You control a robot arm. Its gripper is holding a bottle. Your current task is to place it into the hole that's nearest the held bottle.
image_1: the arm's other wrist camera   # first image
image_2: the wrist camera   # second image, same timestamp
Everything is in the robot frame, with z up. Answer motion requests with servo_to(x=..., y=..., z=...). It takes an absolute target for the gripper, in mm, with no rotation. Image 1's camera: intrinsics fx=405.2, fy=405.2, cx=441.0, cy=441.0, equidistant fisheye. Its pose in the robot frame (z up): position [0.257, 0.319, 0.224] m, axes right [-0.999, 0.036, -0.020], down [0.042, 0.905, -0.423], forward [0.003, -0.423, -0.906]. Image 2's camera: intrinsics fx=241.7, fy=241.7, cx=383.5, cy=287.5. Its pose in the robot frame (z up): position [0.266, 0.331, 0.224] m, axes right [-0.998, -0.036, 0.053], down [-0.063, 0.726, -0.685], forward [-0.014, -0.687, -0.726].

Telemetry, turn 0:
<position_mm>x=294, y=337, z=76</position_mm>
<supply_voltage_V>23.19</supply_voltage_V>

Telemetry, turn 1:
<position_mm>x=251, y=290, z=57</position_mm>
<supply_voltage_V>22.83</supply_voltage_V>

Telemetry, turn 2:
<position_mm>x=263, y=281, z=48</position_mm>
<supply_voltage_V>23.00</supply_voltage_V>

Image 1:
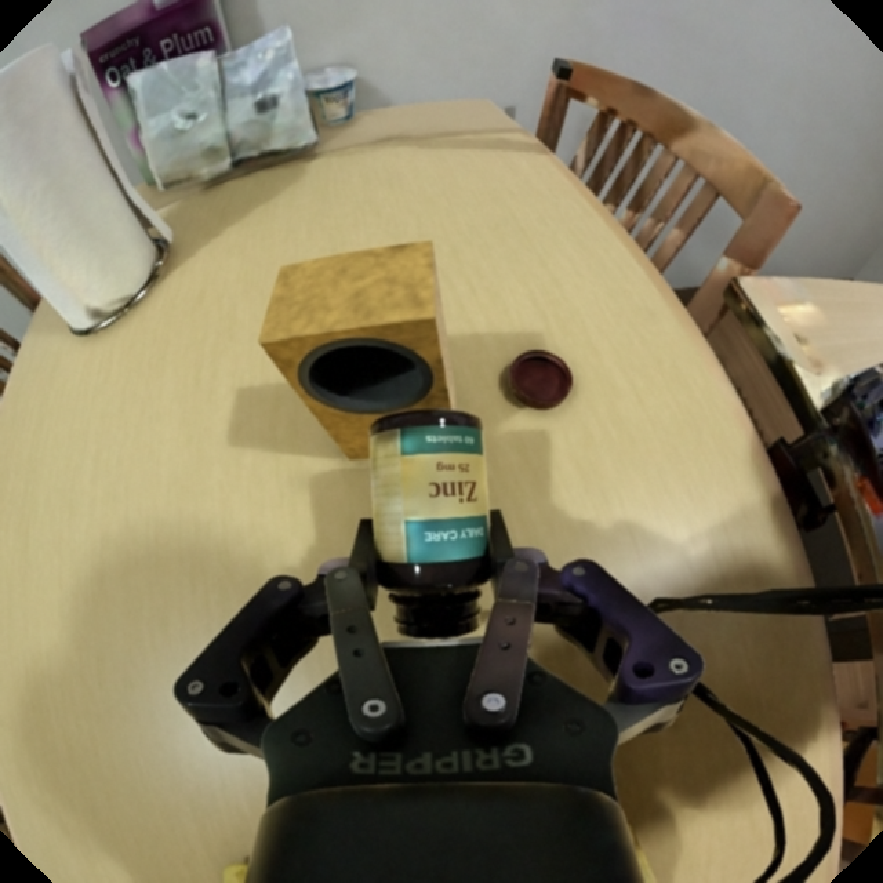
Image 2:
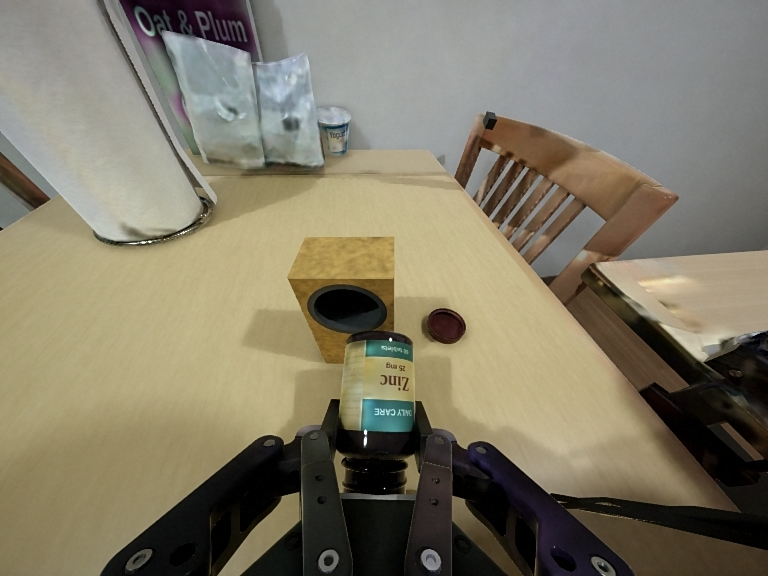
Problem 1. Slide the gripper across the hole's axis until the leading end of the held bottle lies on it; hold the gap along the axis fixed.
servo_to(x=287, y=281, z=58)
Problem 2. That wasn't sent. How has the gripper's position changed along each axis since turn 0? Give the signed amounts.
x=-31, y=-56, z=-28
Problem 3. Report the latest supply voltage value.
23.00 V
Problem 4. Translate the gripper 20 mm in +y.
servo_to(x=263, y=301, z=48)
